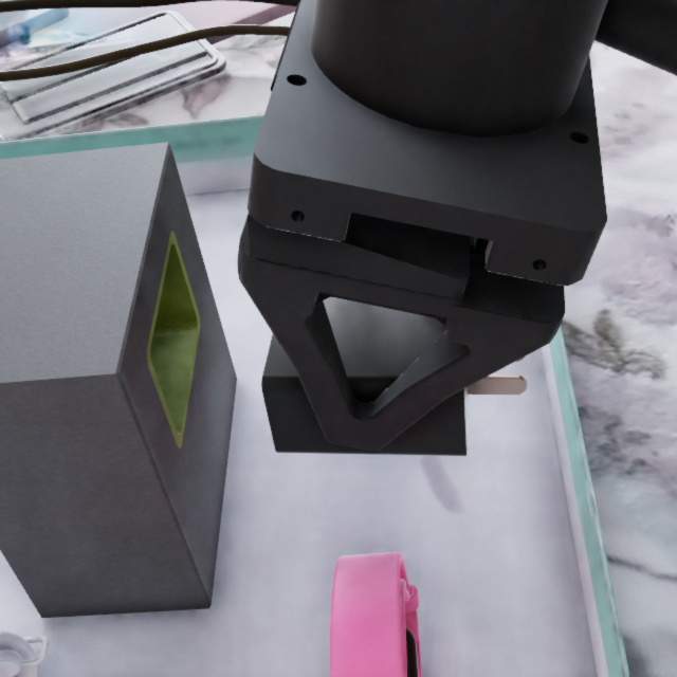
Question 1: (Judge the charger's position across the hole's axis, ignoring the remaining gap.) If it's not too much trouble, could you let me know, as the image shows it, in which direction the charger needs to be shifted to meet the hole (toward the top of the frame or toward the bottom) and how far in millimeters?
Toward the top of the frame, 10.4 mm
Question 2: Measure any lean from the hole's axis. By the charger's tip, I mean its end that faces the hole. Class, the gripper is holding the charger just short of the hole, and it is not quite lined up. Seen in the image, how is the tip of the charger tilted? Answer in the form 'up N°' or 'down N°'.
up 5°
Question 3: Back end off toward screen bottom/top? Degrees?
Toward screen bottom, 5°
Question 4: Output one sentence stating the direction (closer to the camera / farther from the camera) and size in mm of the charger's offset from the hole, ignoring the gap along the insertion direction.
The charger is 20.1 mm farther from the camera.
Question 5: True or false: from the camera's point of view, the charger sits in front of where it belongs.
False
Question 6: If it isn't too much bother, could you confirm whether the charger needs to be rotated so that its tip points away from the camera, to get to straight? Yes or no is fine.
No
